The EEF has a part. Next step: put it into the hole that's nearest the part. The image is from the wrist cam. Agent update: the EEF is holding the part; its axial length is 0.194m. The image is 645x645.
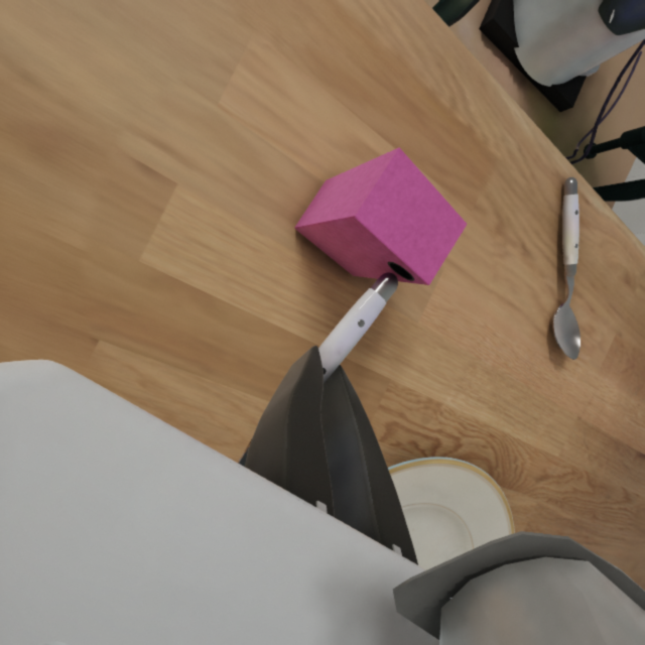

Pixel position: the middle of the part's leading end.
[394, 275]
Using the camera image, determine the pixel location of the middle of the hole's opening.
[401, 271]
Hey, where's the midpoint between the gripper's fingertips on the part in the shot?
[317, 366]
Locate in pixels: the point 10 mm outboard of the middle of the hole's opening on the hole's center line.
[391, 287]
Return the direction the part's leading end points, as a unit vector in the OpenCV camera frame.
[0.63, -0.77, 0.10]
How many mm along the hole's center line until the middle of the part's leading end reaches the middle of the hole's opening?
1.4 mm
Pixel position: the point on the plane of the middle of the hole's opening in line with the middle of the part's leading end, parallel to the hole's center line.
[395, 272]
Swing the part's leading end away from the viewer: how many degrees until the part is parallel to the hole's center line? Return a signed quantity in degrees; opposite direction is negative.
-2
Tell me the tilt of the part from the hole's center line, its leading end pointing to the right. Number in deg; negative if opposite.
7
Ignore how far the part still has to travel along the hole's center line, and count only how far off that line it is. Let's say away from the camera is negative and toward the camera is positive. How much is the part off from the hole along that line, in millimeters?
-7.0 mm
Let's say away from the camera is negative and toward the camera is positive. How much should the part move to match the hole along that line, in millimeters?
+7.0 mm
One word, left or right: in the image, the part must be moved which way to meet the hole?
right
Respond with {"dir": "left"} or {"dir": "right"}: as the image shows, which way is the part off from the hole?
{"dir": "left"}
